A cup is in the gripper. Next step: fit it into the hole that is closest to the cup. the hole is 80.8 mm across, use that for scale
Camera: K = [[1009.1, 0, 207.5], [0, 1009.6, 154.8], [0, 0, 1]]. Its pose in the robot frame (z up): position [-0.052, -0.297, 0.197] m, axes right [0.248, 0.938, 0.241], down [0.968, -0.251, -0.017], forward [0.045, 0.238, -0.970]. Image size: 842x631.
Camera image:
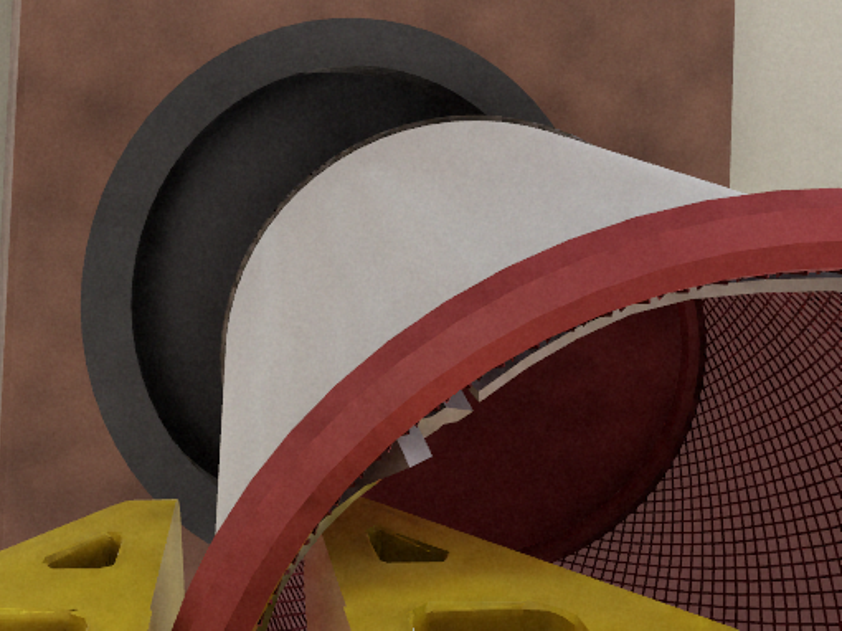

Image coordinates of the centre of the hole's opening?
[360, 296]
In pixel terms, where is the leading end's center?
[462, 354]
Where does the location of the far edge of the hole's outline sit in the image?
[555, 362]
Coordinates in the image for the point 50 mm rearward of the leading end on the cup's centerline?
[565, 504]
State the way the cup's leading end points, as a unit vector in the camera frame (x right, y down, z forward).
[0.01, -0.16, 0.99]
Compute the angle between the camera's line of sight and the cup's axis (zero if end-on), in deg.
24°
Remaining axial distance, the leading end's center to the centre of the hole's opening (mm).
12.2 mm
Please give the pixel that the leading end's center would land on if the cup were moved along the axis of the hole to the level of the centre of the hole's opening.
[428, 342]
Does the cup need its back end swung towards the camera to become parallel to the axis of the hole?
No
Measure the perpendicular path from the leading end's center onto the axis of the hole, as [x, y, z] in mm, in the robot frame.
[-11.5, -10.4, 0.0]
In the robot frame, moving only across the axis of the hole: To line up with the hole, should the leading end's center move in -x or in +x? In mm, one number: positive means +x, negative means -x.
-11.5
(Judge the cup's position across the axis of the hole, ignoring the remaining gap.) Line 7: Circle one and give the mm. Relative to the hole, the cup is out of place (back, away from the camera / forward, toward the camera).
Back, away from the camera, 15.0 mm
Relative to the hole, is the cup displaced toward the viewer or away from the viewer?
Away from the viewer
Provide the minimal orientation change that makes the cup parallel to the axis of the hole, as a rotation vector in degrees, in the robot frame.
[-16, -6, 0]
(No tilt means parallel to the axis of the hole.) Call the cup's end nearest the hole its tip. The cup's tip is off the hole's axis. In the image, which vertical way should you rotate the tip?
Down
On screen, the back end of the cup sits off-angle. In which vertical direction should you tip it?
Up
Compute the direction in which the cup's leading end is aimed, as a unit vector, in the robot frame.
[-0.10, 0.28, -0.95]
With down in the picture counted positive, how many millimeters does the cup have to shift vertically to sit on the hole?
-3.7 mm
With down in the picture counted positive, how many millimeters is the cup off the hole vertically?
3.7 mm
